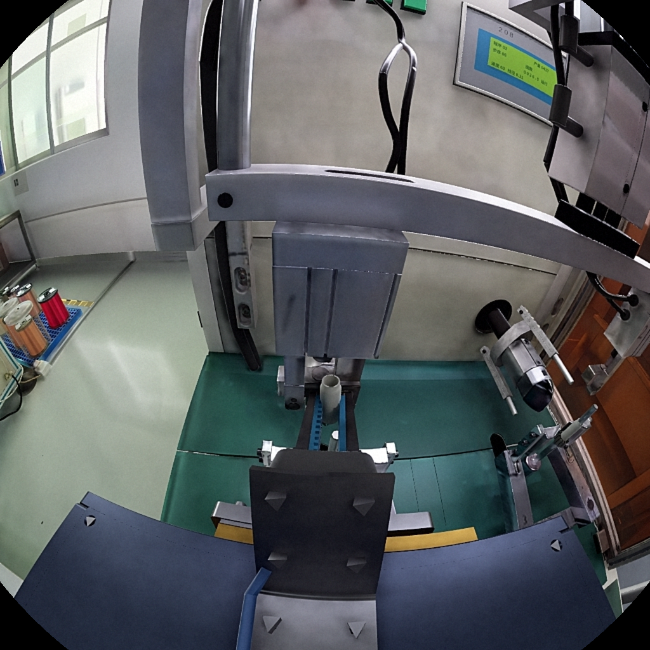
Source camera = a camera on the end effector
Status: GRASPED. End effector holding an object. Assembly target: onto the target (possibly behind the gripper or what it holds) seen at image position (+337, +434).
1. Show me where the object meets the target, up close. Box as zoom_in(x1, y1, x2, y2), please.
zoom_in(290, 350, 390, 450)
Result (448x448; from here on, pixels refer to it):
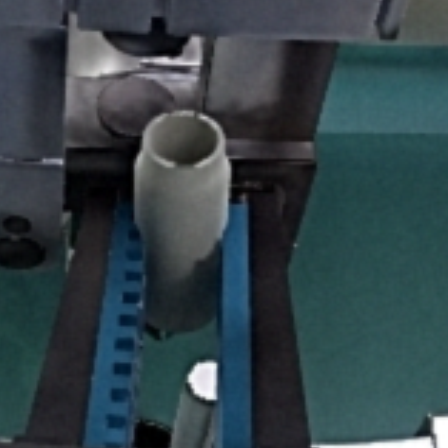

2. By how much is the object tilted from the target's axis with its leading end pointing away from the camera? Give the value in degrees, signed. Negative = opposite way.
-5

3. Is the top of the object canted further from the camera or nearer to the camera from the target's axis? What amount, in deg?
5° further

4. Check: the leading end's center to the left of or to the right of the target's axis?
left

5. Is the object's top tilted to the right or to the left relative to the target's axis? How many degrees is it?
5° left

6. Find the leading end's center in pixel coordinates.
[178, 301]

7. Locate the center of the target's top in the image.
[211, 379]

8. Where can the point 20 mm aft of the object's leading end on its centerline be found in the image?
[181, 200]

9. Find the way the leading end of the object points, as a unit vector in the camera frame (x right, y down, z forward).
[-0.01, 0.83, 0.56]

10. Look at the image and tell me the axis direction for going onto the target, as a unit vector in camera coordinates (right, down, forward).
[-0.08, 0.76, 0.65]

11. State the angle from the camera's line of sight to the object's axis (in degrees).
37

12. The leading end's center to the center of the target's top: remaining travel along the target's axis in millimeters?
21 mm

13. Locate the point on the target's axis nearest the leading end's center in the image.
[229, 307]

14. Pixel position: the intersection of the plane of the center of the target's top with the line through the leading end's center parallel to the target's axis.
[164, 374]

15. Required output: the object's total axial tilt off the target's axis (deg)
7
